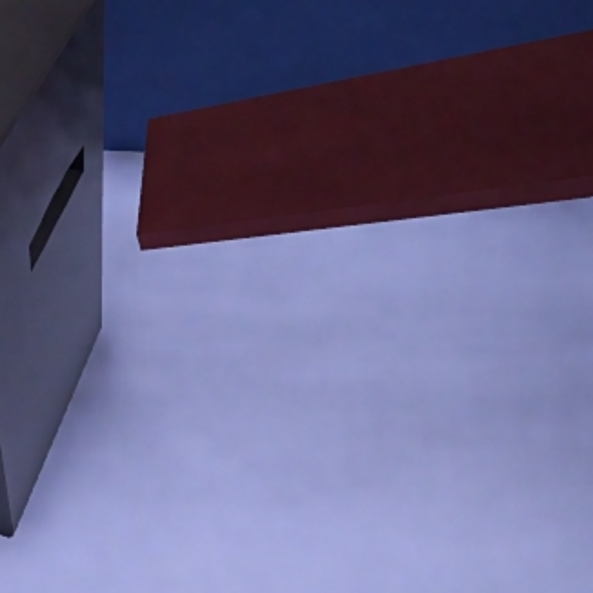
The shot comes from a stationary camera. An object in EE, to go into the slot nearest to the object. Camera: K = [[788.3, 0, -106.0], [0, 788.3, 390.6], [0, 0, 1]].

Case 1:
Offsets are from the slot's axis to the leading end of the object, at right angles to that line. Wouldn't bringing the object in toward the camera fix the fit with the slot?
Yes

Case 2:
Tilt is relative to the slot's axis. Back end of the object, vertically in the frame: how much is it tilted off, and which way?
15°, up

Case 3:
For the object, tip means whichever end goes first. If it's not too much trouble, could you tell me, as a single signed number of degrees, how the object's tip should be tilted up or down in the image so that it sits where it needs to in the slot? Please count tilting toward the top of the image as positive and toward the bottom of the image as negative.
+15°

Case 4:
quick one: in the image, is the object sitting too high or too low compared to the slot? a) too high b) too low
a

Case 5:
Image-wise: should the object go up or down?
Down
